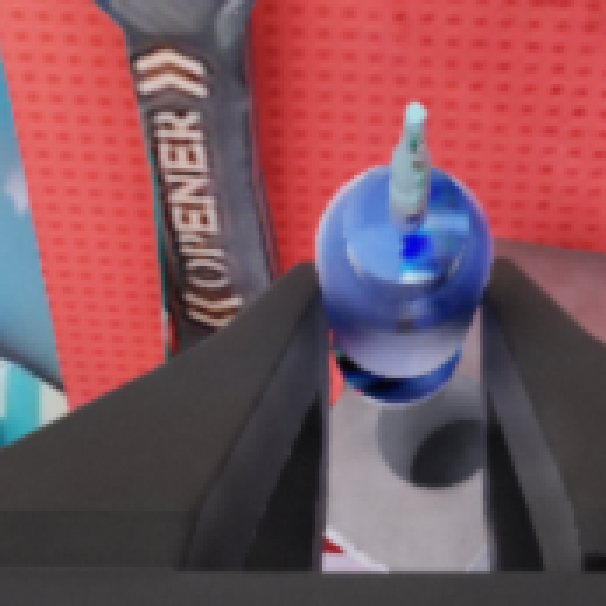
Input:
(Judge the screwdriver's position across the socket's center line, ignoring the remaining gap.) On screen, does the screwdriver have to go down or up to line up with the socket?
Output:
Down
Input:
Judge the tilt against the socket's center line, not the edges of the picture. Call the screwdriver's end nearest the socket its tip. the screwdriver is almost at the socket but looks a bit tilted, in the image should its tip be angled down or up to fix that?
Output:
its tip should be angled down.
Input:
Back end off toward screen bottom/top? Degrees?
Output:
Toward screen bottom, 14°
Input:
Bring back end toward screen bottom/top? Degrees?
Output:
Toward screen top, 14°
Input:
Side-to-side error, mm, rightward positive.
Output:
-1.7 mm
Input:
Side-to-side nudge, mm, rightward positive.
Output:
1.7 mm
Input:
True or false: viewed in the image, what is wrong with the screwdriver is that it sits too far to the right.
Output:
False
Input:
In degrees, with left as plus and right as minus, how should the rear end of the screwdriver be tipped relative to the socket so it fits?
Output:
+12°
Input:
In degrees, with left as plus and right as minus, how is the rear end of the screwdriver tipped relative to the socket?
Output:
-12°
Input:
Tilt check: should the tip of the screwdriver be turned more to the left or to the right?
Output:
right
